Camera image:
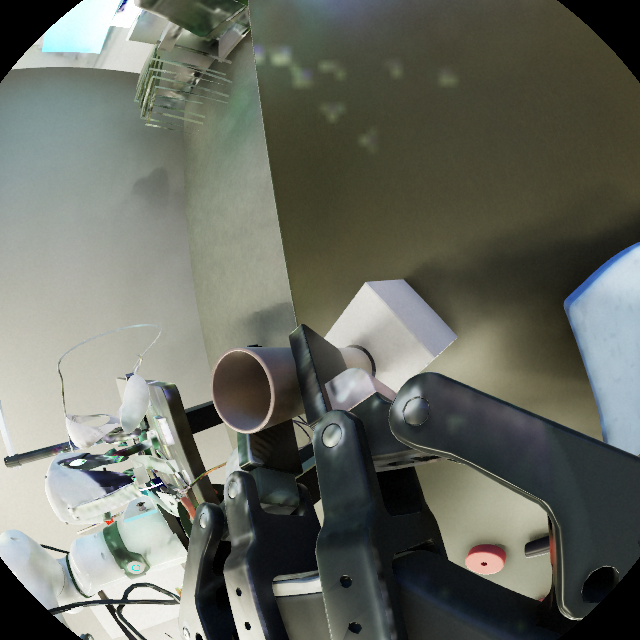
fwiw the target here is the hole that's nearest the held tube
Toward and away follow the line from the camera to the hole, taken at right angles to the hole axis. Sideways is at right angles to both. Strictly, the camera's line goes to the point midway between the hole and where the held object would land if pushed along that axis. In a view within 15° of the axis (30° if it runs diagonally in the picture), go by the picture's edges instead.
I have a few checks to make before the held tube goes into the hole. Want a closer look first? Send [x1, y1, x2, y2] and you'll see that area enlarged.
[200, 300, 410, 510]
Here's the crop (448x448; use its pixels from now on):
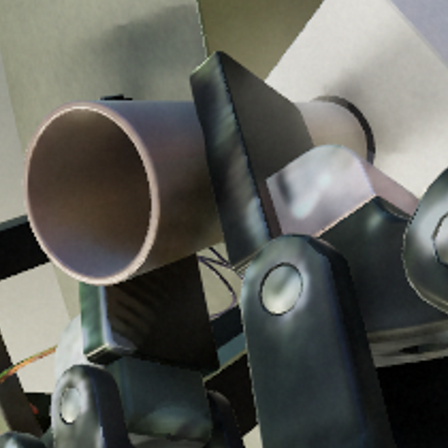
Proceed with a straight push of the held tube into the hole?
Not yet. Tilt the held tube's tail end 5 deg down in the image and 20 deg farther from the camera, pivoting on its leading end. Then slide it straight in.
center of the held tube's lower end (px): (322, 148)
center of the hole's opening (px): (333, 142)
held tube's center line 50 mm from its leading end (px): (229, 167)
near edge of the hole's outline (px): (368, 124)
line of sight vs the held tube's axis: 20 deg
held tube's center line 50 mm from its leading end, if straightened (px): (177, 216)
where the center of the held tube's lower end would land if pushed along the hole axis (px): (332, 142)
